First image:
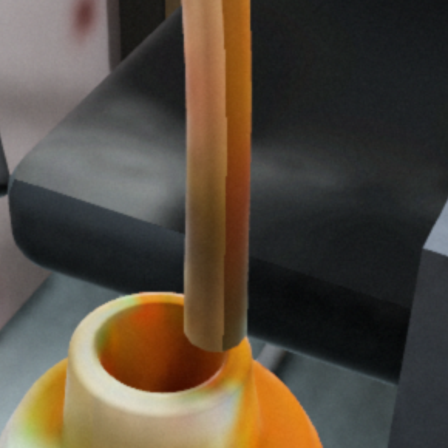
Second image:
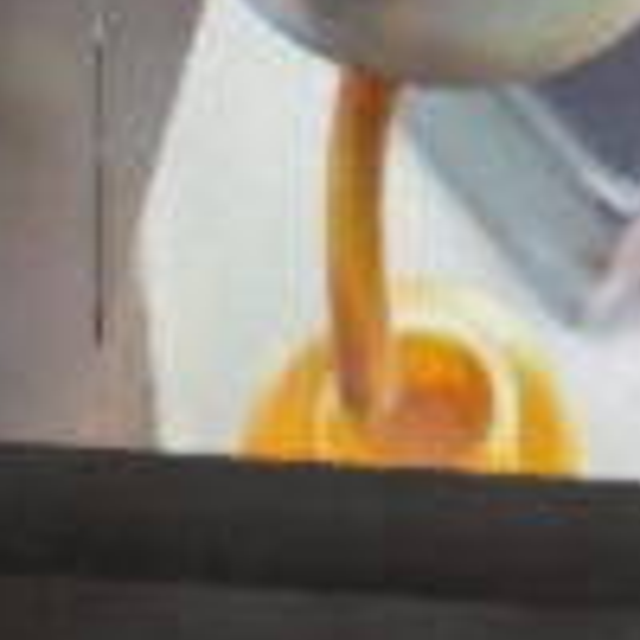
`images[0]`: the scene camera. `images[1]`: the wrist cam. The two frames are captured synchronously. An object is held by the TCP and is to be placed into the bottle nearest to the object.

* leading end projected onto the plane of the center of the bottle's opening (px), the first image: (215, 365)
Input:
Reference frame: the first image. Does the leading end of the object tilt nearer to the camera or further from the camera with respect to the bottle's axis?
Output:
further
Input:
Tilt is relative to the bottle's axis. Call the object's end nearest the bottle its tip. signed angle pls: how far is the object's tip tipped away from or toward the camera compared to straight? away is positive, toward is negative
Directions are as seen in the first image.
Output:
+6°
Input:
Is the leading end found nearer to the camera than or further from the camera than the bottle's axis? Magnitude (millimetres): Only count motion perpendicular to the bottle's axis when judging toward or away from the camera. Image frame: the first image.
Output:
2.9 mm nearer
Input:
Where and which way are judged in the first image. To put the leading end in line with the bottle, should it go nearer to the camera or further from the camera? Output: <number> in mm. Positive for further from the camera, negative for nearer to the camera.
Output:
2.9
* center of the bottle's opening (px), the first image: (161, 347)
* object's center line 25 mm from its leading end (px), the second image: (379, 278)
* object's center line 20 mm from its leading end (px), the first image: (206, 193)
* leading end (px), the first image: (216, 332)
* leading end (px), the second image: (366, 395)
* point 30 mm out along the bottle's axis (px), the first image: (157, 116)
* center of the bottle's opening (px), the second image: (424, 399)
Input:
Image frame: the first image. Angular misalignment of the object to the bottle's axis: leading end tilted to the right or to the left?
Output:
right
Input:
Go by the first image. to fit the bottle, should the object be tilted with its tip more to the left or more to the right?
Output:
left
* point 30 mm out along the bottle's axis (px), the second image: (447, 297)
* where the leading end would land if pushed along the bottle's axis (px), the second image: (364, 411)
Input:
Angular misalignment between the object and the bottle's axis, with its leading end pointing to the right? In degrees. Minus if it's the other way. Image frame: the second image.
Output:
1
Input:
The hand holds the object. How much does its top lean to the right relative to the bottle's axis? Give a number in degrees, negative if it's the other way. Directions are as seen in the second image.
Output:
-1
